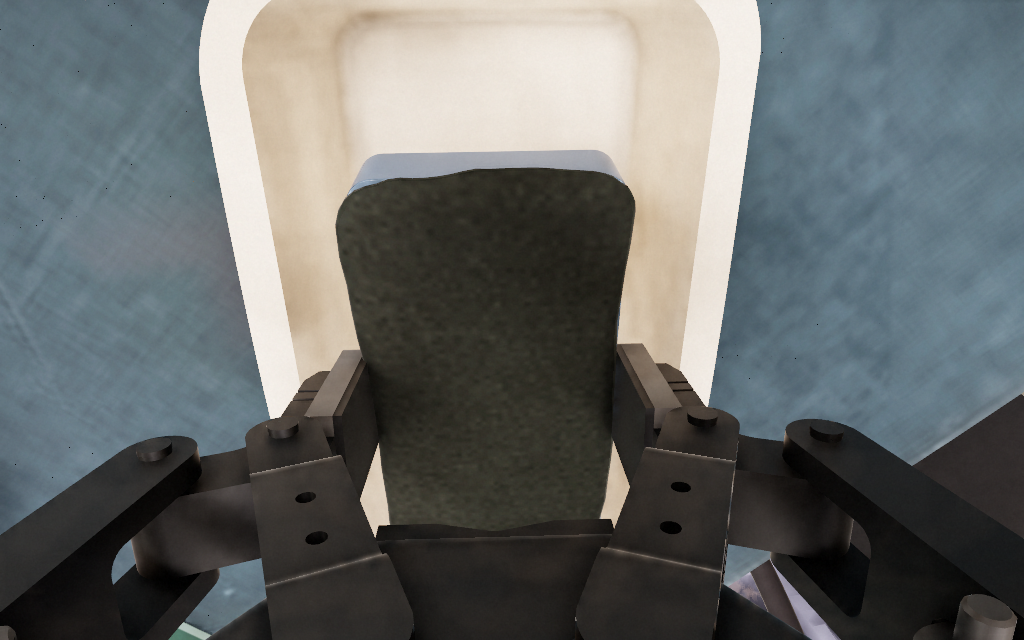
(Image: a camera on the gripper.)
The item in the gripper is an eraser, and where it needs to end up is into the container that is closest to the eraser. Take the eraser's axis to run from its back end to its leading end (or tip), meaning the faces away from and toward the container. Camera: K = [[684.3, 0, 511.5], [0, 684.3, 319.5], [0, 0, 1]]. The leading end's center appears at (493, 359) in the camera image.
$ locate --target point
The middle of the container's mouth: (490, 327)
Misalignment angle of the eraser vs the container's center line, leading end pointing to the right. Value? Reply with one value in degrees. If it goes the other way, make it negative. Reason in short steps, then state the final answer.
Leading end at (493, 359)
20 mm back along its center line: (494, 412)
If it were straight, that would be at (493, 407)
The difference has a component of 0.7 px to the right
At about 4.47 px/mm, that's 0.7 / 4.47 = 0.2 mm
Its back end leans asin(0.2 / 20) = 1° that way, so its leading end points to the left
So: -1
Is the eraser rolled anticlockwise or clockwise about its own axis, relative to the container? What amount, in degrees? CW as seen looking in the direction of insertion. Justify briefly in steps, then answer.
Across its leading end, its midline runs from (385, 362) to (600, 356)
Matched to the container, that would run from (385, 362) to (600, 357)
So it's rolled about 0°
So: 0°
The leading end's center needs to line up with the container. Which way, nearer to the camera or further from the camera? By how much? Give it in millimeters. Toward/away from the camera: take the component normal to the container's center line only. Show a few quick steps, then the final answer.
Leading end at (493, 359), container at (490, 327)
Gap along the axis ≈ 6.8 mm
Pushed straight in, it lands at (493, 345)
Its miss has a component of 18.7 px further from the camera
Scale that way ≈ 3.39 px/mm
Offset = 18.7 / 3.39 = 5.5 mm
So: Nearer, 5.5 mm
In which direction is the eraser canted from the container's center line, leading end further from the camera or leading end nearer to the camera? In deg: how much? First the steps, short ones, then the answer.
If it were straight, the eraser would be seen about 32° from end-on
It's seen about 37° from end-on
Its back end leans 37 - 32 = 5° further from the camera, so its leading end points nearer to the camera
So: Nearer, 5°
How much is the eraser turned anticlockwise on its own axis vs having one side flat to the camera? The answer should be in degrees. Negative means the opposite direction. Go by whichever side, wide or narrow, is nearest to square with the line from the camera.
0
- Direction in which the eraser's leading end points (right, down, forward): [-0.04, -0.55, 0.84]
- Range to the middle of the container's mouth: 17.4 cm
